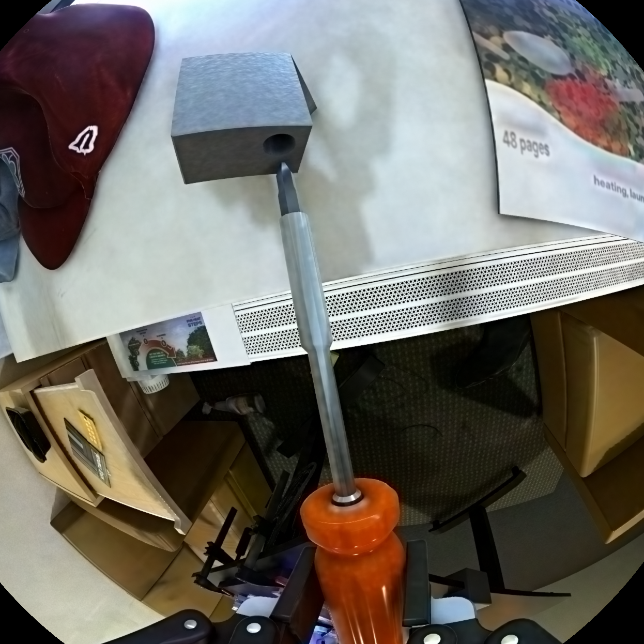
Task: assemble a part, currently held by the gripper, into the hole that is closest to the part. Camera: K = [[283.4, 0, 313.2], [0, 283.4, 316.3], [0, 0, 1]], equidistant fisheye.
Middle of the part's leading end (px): (282, 164)
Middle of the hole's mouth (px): (279, 145)
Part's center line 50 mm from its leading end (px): (310, 311)
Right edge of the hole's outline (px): (296, 141)
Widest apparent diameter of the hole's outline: 34 px
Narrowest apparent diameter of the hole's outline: 21 px
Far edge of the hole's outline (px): (281, 155)
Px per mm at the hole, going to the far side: 2.0
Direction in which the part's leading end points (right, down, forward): [-0.19, -0.98, 0.12]
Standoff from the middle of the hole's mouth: 1.4 mm
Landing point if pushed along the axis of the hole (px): (282, 161)
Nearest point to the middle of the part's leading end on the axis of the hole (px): (279, 148)
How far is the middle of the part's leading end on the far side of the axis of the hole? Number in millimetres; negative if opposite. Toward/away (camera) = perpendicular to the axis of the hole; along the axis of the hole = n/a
8.5
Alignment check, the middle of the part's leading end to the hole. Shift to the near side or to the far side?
Near side
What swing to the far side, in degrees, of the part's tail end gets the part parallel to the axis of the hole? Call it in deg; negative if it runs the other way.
0.3
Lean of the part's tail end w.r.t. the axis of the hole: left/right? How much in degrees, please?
Left, 0.3°
